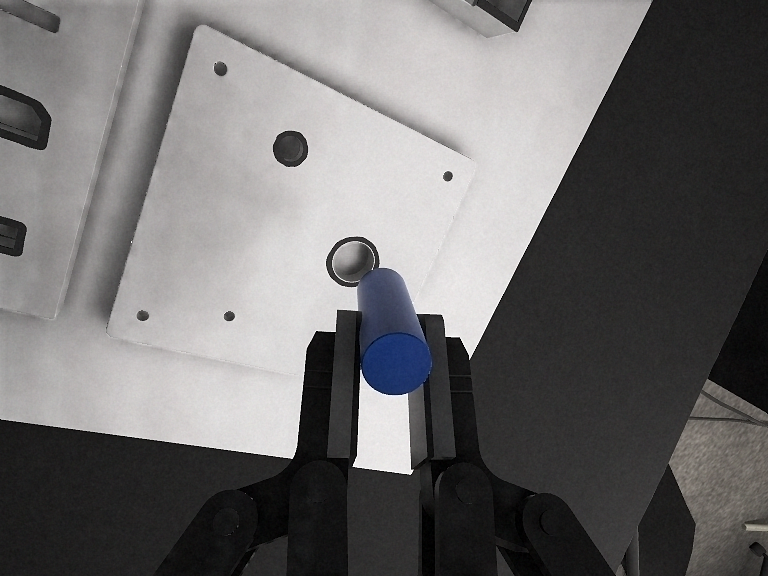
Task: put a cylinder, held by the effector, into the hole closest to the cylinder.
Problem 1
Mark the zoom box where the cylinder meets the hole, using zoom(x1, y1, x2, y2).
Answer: zoom(270, 140, 530, 400)
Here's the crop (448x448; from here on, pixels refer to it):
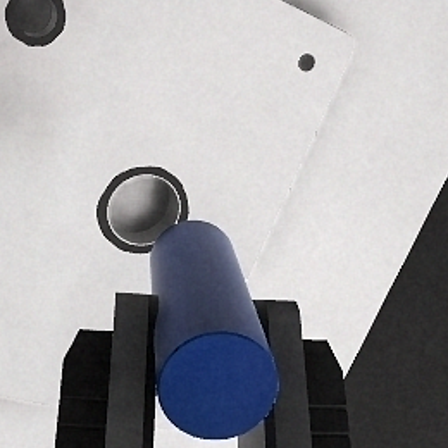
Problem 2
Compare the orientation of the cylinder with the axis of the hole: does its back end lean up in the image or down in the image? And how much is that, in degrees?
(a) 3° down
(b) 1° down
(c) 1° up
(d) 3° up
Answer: d
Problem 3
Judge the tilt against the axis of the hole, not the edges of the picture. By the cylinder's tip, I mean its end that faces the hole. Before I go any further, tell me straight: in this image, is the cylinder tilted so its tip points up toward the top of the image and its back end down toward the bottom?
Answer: No
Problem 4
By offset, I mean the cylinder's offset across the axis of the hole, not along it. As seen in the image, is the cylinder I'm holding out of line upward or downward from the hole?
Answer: upward
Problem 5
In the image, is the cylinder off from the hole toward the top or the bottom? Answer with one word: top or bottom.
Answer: top
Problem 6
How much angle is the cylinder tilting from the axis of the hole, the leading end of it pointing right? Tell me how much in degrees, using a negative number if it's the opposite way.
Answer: 14
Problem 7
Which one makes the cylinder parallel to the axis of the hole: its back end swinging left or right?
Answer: right
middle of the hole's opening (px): (144, 210)
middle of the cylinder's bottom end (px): (192, 260)
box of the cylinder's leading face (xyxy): [149, 219, 234, 299]
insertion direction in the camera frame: [-0.31, -0.36, 0.88]
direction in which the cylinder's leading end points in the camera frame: [-0.07, -0.33, 0.94]
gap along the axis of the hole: 39.9 mm
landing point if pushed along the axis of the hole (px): (140, 197)
